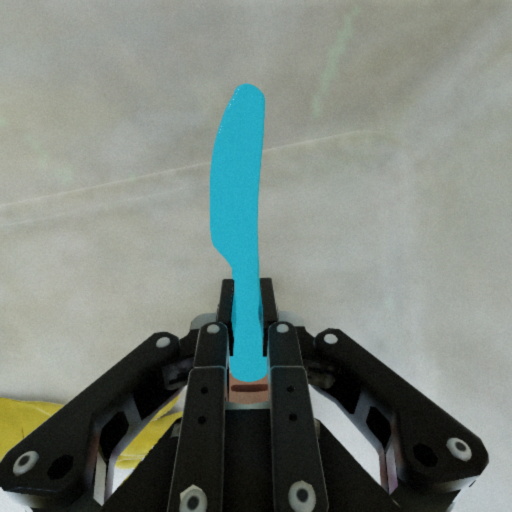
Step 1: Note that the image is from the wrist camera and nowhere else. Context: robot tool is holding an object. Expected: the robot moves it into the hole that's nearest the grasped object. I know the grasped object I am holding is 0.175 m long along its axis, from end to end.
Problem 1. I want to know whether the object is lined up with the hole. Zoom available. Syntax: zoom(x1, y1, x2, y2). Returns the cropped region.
zoom(170, 250, 350, 430)
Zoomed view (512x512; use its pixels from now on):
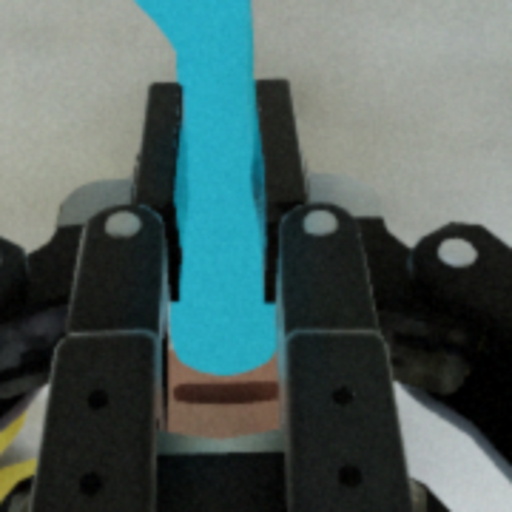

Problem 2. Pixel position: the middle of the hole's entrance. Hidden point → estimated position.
(229, 393)

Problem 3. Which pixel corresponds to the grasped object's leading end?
(226, 368)

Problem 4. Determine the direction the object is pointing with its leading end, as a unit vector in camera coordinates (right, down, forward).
[0.01, 0.87, 0.50]

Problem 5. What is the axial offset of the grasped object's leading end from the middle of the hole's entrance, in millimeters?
4.7

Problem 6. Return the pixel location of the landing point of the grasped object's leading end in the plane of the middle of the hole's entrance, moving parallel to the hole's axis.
(226, 384)

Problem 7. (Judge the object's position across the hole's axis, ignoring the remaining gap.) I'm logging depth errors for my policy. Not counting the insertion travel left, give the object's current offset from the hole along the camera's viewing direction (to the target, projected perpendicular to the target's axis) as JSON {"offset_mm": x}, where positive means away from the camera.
{"offset_mm": 3.1}

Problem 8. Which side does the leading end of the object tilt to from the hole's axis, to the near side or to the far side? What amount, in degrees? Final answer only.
14° to the far side

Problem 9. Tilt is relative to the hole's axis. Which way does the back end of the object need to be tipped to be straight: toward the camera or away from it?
The back end needs to be tipped away from the camera.

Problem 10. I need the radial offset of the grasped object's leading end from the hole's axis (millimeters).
3.2
